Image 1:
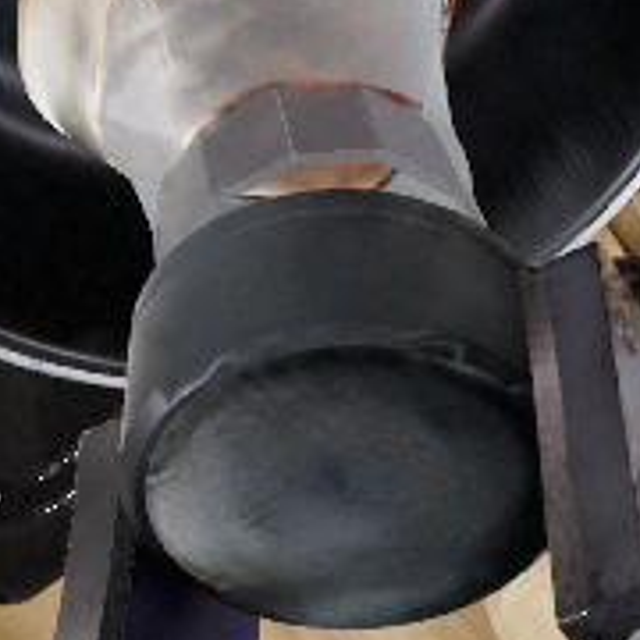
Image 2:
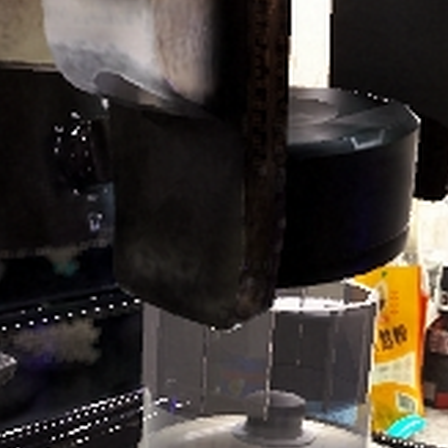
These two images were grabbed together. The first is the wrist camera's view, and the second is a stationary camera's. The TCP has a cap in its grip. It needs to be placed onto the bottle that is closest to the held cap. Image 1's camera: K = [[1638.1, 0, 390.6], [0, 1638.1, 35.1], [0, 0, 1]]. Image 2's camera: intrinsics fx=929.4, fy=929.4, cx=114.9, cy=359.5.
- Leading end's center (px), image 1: (344, 340)
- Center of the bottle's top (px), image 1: (333, 305)
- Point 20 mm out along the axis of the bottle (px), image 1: (365, 423)
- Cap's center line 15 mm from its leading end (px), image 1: (347, 460)
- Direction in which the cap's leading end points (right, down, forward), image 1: [-0.04, -0.55, 0.84]
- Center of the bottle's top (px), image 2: (262, 287)
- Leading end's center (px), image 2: (265, 245)
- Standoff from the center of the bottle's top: 6.2 mm
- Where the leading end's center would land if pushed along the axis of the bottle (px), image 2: (263, 287)
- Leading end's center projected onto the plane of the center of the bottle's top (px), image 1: (335, 306)
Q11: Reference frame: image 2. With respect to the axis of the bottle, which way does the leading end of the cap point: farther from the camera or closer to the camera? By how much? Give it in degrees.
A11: Farther, 13 degrees
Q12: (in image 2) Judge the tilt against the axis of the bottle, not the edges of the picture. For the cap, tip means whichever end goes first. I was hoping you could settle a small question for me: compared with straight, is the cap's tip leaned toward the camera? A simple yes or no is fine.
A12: No
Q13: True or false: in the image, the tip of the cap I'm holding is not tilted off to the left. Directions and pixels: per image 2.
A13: True
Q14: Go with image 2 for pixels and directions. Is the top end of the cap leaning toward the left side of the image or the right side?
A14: Left side
